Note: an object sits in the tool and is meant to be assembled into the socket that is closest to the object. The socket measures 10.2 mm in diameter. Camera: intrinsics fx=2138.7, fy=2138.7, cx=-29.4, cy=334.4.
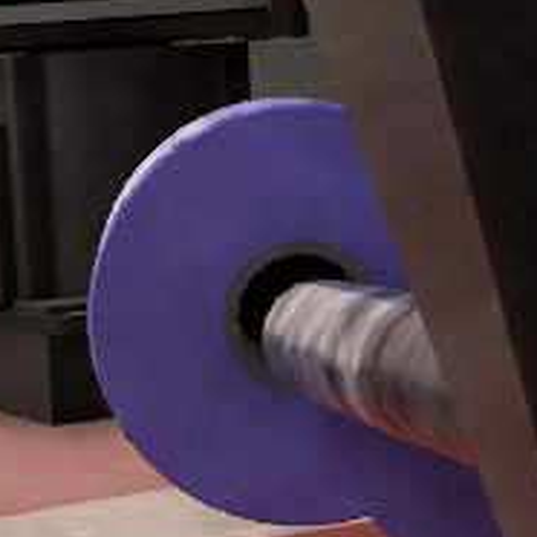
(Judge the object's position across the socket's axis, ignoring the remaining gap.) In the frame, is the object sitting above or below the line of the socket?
Below

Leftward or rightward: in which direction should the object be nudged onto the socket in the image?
Leftward

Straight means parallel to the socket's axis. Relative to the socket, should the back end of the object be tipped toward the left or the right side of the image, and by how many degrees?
Toward the left side, 6 degrees

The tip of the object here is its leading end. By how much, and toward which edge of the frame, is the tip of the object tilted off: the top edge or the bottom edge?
4° toward the bottom edge

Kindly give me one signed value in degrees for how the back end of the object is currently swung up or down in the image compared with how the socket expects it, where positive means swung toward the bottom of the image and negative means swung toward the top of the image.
-4°

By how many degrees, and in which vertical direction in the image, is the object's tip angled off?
4° down
